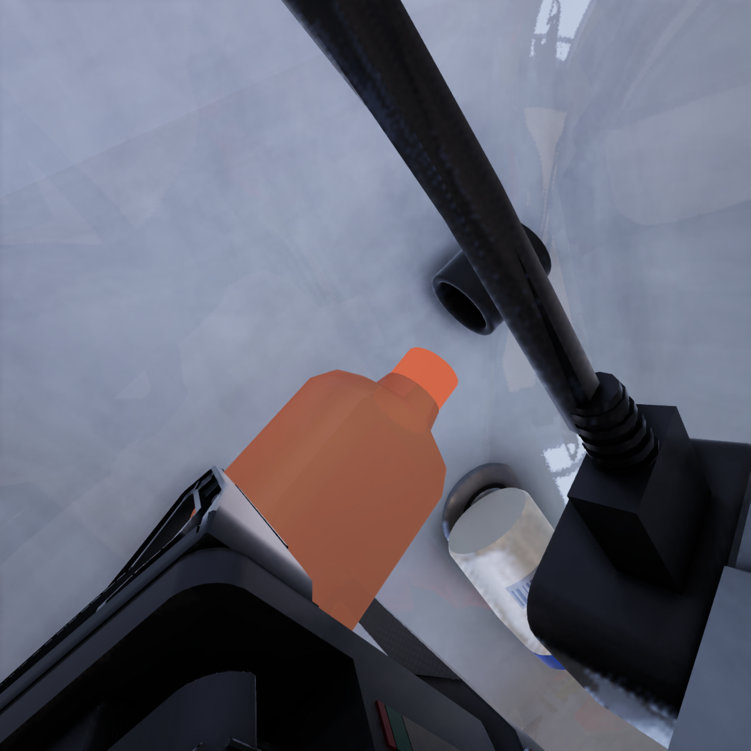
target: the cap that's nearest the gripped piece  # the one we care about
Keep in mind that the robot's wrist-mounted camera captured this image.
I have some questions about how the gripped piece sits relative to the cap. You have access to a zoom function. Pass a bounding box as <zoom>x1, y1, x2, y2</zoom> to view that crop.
<zoom>230, 260, 590, 620</zoom>
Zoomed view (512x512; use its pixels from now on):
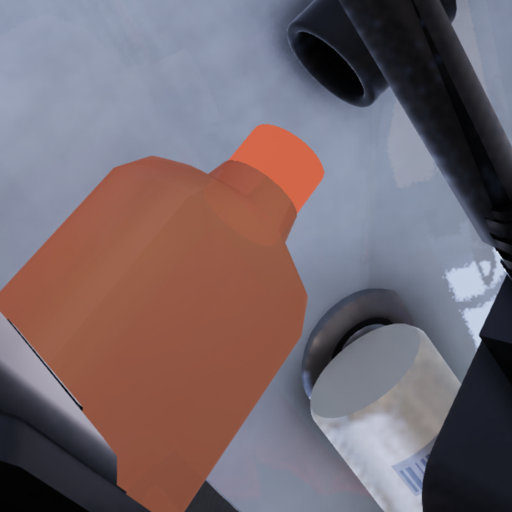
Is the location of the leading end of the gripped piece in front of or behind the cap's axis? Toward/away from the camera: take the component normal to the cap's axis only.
Behind
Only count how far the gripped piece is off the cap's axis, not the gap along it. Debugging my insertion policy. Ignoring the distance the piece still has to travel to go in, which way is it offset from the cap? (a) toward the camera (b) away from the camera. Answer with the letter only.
b
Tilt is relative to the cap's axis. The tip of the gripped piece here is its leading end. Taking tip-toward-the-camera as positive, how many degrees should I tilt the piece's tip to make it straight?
16 degrees
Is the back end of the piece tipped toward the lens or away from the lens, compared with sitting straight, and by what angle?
Toward the lens, 16°
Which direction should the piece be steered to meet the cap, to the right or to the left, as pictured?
It should be steered to the left.
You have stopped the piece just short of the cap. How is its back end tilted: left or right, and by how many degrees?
Right, 6°
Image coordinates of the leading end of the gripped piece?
(287, 154)
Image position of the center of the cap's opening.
(327, 67)
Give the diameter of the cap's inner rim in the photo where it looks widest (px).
91
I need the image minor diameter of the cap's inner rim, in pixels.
31
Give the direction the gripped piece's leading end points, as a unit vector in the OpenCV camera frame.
[0.60, -0.72, 0.35]
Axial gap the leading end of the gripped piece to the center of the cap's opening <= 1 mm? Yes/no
No
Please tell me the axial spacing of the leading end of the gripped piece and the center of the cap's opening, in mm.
23.6
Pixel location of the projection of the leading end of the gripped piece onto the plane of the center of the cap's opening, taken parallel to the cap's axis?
(347, 94)
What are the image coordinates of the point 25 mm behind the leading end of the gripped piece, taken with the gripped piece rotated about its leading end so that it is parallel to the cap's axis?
(223, 219)
